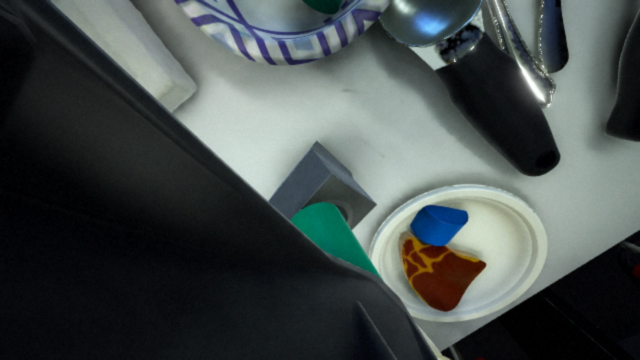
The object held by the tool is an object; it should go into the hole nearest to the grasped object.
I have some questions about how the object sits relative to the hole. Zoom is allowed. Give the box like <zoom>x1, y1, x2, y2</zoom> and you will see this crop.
<zoom>230, 140, 390, 300</zoom>
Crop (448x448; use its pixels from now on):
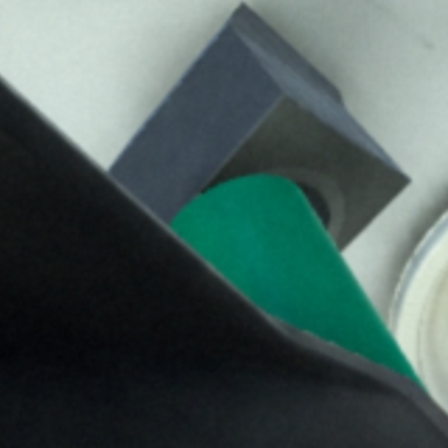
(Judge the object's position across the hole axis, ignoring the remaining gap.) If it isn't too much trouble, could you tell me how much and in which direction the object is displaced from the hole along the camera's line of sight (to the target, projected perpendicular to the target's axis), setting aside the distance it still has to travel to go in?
15.9 mm toward the camera
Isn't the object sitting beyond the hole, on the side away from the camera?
No
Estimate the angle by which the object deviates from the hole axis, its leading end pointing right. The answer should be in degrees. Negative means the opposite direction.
0
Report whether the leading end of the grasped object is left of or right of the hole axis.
left
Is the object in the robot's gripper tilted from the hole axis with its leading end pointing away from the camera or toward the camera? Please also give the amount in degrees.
6° toward
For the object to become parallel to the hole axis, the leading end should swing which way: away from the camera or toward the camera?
away
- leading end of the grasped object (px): [235, 230]
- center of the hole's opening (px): [266, 237]
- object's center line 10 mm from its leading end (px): [255, 273]
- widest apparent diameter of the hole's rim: 142 px
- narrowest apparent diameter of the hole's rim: 92 px
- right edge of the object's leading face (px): [303, 195]
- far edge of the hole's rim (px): [284, 275]
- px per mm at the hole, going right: 4.5
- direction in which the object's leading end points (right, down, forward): [-0.37, -0.59, 0.71]
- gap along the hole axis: 0.0082 m
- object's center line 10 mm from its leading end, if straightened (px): [253, 270]
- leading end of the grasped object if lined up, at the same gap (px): [280, 264]
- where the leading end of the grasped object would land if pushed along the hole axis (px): [222, 202]
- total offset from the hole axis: 0.0167 m
